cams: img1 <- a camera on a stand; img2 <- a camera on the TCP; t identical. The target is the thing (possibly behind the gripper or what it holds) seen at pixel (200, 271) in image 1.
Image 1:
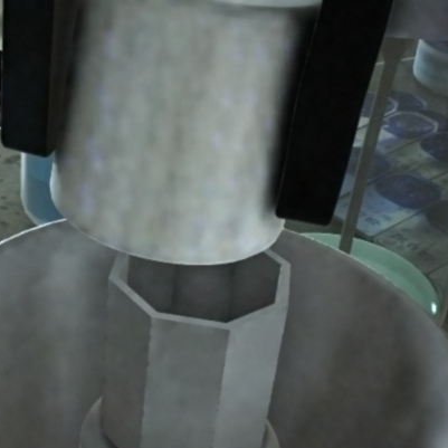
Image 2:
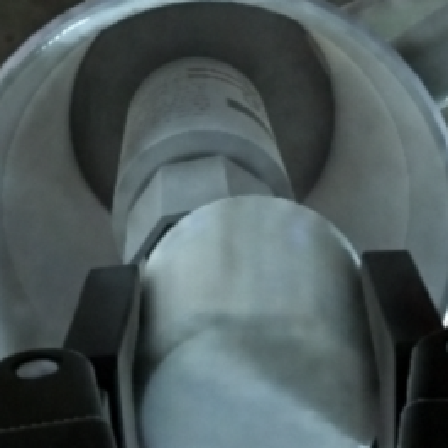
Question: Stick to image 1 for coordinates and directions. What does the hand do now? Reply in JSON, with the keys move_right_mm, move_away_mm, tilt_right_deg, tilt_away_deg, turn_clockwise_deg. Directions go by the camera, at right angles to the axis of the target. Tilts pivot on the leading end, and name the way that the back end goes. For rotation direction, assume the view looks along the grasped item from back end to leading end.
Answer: {"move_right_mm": 6.4, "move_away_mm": 1.1, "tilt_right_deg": -5, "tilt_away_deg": -6, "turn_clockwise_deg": 0}
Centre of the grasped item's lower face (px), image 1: [164, 211]
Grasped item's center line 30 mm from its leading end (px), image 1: [203, 9]
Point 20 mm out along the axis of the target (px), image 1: [214, 155]
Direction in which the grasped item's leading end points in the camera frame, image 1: [-0.13, 0.87, 0.47]
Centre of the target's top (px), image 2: [212, 287]
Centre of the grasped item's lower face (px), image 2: [253, 294]
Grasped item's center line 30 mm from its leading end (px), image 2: [255, 399]
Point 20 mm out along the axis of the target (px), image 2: [217, 334]
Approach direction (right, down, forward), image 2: [-0.09, -0.37, 0.93]
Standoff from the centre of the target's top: 10.7 mm
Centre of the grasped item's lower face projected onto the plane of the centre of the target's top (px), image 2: [248, 271]
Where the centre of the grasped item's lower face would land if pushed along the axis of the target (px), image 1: [158, 270]

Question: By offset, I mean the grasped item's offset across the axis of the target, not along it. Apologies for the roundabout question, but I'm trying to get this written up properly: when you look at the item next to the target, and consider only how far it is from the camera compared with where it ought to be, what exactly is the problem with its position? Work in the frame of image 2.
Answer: It's too close to the camera

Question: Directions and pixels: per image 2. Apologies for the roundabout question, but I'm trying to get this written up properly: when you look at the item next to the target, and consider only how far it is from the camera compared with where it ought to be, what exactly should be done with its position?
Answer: Move it farther from the camera

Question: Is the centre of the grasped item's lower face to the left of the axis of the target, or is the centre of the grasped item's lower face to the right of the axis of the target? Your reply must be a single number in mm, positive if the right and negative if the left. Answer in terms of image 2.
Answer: 6.3

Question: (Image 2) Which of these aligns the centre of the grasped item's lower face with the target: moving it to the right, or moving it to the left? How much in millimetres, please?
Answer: Left, 6.3 mm
